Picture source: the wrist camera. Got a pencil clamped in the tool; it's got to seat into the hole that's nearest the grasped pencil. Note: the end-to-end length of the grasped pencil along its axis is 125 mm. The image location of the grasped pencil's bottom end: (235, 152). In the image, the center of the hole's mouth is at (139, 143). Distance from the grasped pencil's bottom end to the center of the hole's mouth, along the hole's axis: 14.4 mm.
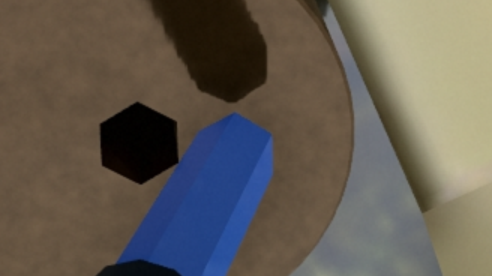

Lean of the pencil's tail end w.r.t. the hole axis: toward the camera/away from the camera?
Toward
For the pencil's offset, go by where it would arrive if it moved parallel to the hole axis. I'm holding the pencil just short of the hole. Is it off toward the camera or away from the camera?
It's off toward the camera.
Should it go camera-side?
No.
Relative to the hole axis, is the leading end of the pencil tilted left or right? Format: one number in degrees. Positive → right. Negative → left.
14.3
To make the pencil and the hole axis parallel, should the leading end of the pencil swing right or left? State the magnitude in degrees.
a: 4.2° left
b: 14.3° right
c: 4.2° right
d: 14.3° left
d
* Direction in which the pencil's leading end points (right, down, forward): [0.16, -0.32, 0.94]
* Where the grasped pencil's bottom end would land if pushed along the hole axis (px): (226, 107)
